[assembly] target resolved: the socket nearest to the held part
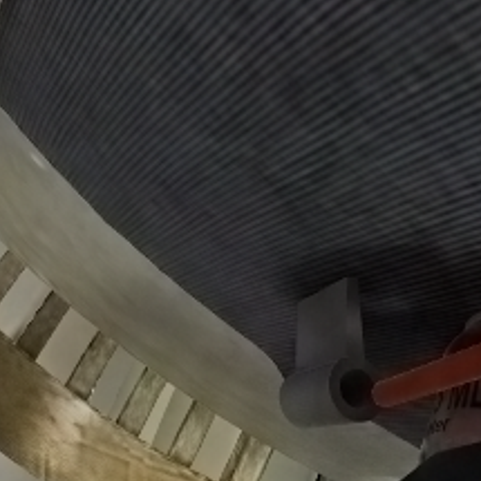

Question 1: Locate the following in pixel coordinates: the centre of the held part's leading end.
[383, 394]
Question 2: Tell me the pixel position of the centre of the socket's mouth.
[357, 388]
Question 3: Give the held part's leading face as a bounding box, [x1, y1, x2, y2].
[371, 381, 394, 407]
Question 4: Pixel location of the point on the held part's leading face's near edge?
[372, 397]
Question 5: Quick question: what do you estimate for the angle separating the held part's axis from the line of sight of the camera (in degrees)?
30°
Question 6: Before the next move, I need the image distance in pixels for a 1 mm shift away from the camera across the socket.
2.4
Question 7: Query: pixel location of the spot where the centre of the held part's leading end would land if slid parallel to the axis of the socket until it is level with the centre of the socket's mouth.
[358, 399]
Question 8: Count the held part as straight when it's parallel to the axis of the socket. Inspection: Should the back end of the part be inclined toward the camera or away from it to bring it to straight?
The back end should be inclined 3° away from the camera.
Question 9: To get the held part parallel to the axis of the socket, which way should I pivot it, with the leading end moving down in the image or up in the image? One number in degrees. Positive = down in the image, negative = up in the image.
-3
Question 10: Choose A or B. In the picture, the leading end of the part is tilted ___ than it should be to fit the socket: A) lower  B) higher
A
